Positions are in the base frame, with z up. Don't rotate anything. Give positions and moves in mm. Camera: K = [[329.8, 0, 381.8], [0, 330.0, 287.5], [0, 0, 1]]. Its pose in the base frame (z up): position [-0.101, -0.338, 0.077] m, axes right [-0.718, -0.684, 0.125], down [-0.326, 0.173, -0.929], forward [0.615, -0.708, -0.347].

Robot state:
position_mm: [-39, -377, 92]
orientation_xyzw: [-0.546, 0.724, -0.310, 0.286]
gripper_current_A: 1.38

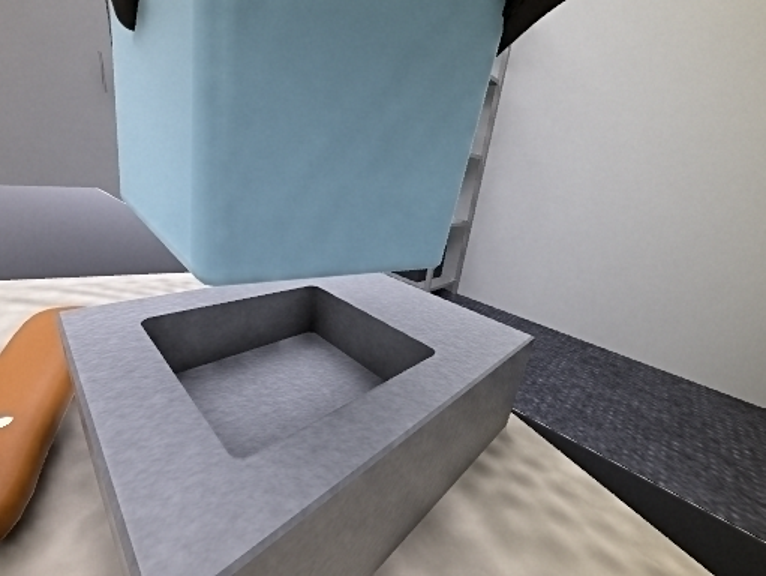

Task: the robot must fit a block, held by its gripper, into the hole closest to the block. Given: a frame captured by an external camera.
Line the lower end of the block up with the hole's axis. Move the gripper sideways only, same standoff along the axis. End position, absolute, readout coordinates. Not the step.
[-38, -380, 92]
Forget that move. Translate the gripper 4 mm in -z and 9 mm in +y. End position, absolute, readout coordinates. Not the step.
[-39, -368, 88]
